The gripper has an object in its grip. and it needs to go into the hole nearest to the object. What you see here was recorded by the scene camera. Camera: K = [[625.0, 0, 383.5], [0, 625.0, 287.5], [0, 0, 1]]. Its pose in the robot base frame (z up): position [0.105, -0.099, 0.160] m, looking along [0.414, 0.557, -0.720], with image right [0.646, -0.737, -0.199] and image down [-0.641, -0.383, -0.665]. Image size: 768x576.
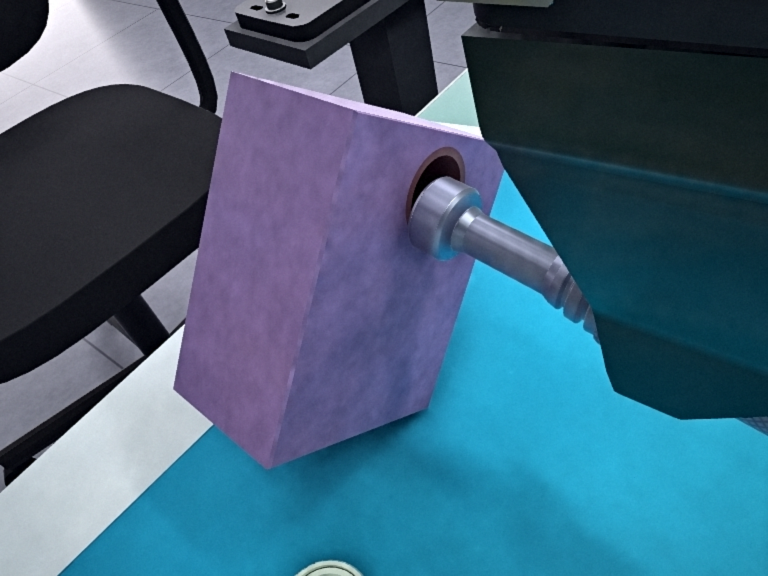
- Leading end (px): [429, 211]
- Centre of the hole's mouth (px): [436, 193]
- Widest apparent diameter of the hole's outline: 79 px
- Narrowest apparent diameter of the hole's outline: 43 px
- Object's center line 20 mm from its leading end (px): [506, 249]
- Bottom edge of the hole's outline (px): [422, 230]
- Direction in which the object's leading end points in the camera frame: [-0.76, -0.46, 0.47]
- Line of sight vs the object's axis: 62.4°
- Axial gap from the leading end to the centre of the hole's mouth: 2.5 mm
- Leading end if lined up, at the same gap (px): [445, 197]
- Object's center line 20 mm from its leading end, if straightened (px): [506, 242]
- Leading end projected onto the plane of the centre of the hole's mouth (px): [421, 207]
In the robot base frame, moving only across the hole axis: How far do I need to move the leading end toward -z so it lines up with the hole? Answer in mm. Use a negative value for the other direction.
0.2
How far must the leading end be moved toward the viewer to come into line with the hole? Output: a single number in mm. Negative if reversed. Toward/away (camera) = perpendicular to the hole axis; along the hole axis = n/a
-3.8
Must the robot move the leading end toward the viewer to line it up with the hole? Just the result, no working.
No
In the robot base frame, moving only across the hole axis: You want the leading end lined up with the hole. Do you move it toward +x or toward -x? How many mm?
5.6 mm +x
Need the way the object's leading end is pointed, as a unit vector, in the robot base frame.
[0.00, 0.99, 0.12]
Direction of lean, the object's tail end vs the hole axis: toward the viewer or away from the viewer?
Away
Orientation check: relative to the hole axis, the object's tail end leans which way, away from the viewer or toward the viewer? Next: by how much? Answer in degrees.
5.2° away
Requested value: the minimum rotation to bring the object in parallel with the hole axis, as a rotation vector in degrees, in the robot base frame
[-7, 0, 0]
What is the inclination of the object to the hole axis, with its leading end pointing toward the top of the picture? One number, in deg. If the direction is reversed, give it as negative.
4.3
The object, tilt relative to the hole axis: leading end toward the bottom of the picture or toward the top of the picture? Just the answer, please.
Up
